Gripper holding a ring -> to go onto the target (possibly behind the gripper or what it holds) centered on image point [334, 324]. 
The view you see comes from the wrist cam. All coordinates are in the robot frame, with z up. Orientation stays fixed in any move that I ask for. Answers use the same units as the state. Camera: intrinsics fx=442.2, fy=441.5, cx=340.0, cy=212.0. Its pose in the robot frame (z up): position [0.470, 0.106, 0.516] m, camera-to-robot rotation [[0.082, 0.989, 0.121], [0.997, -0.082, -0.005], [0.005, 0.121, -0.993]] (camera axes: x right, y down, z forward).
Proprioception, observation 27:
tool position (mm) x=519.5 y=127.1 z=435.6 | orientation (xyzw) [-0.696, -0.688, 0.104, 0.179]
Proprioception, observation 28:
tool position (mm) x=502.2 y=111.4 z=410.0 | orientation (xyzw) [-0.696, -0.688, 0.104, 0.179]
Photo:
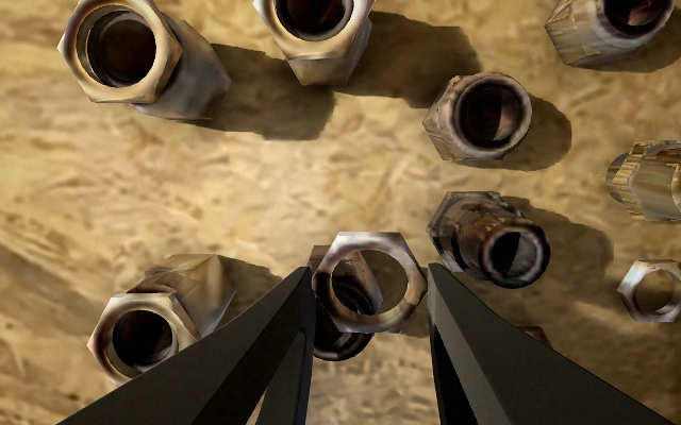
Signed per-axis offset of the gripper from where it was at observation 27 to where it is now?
x=-17.3 y=-15.7 z=-25.6

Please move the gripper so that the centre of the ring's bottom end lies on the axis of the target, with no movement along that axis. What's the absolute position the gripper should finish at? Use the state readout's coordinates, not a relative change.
x=515.2 y=101.5 z=410.0
